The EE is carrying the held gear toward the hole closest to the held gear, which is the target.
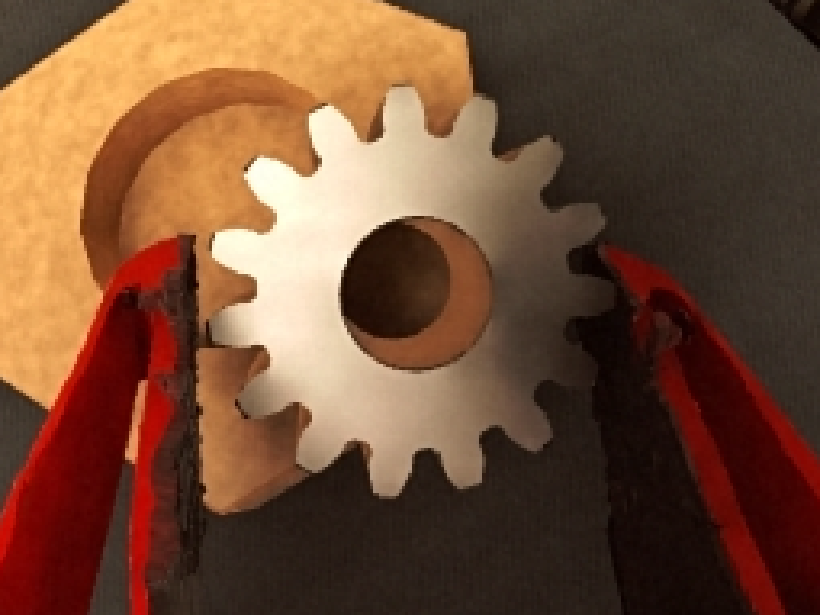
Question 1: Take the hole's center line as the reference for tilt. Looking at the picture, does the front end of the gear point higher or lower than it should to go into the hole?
higher
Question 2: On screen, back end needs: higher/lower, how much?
Higher, 14°
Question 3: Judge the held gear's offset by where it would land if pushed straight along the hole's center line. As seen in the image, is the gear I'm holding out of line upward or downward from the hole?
downward
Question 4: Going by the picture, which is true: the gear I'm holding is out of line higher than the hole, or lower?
lower
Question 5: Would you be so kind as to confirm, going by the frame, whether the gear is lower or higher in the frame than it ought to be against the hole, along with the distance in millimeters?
Lower, 14 mm
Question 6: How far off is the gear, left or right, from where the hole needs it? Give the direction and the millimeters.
26 mm right
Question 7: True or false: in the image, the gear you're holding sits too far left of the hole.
False
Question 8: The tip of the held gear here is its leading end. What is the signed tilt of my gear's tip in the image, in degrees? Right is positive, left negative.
-10°
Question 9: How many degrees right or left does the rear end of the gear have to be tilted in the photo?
10° left.
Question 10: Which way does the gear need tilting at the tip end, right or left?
Right
